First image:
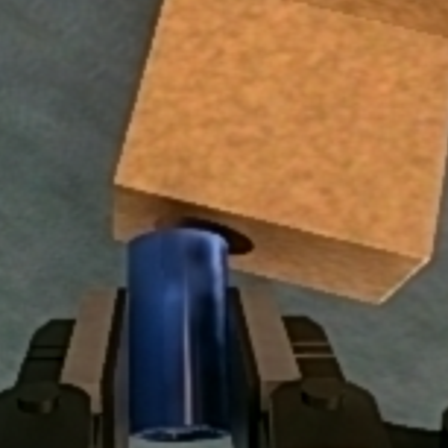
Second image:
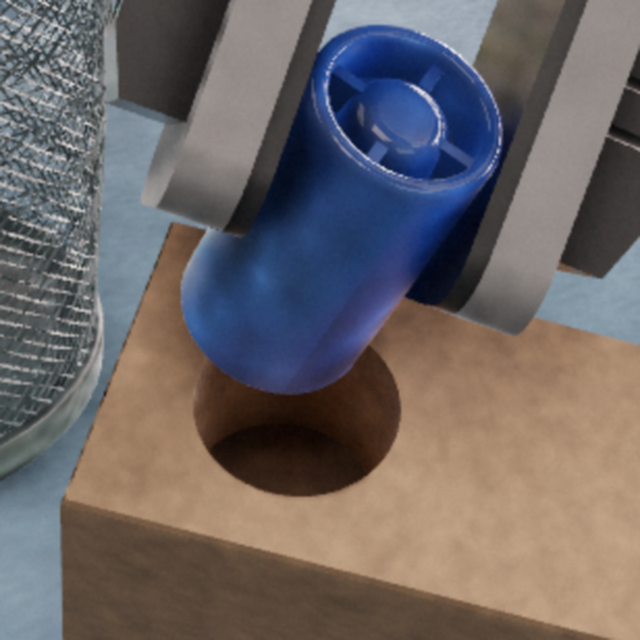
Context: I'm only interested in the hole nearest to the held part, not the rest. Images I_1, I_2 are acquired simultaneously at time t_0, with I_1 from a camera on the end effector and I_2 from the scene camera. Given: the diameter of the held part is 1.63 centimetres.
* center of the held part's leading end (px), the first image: [176, 244]
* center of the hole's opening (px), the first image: [203, 236]
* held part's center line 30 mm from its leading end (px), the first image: [180, 434]
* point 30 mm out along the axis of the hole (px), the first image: [161, 412]
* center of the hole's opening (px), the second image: [297, 404]
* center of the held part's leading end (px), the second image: [273, 310]
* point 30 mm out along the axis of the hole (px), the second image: [335, 190]
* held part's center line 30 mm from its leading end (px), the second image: [408, 108]
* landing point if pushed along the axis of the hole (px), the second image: [269, 337]
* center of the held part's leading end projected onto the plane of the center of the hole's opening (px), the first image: [182, 220]
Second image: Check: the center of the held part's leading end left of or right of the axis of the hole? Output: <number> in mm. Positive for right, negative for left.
-3.3
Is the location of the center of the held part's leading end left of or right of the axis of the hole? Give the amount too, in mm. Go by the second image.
left, 3.3 mm
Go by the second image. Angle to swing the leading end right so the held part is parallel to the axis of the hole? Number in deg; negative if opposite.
+15
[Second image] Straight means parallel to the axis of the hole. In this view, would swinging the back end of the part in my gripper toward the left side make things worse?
No
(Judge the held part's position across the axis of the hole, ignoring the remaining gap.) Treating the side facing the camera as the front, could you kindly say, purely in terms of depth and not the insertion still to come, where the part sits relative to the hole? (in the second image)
Behind it
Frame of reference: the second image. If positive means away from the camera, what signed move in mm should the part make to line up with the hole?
-6.2 mm
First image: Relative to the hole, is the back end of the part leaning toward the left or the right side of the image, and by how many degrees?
Toward the right side, 15 degrees
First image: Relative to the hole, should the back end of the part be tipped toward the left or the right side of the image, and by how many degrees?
Toward the left side, 15 degrees
